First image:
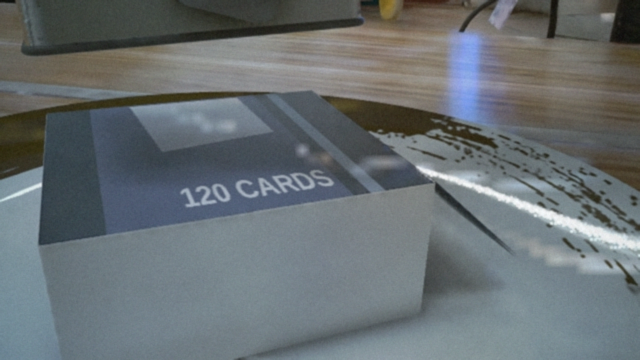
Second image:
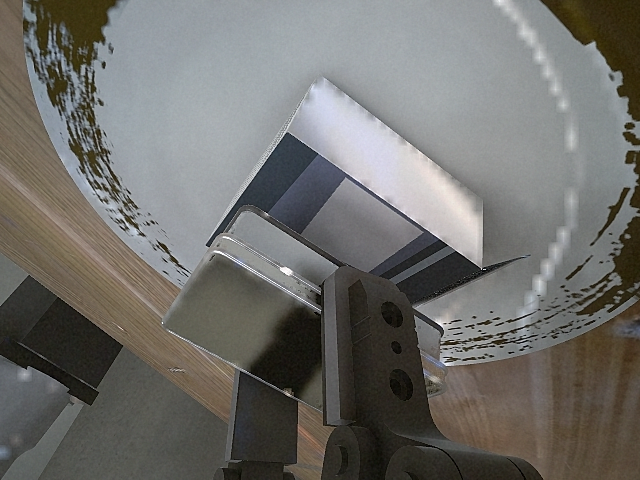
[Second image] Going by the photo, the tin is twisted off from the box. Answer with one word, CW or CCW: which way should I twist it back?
CW

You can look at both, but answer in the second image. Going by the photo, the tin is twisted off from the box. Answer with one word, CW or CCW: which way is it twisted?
CCW

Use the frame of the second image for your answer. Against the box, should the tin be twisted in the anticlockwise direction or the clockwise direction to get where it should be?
clockwise

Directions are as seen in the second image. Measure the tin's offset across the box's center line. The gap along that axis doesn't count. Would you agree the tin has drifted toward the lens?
Yes

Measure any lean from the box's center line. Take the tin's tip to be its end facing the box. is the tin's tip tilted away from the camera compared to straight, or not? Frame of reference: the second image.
yes

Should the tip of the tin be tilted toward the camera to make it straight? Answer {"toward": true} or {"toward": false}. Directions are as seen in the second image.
{"toward": true}
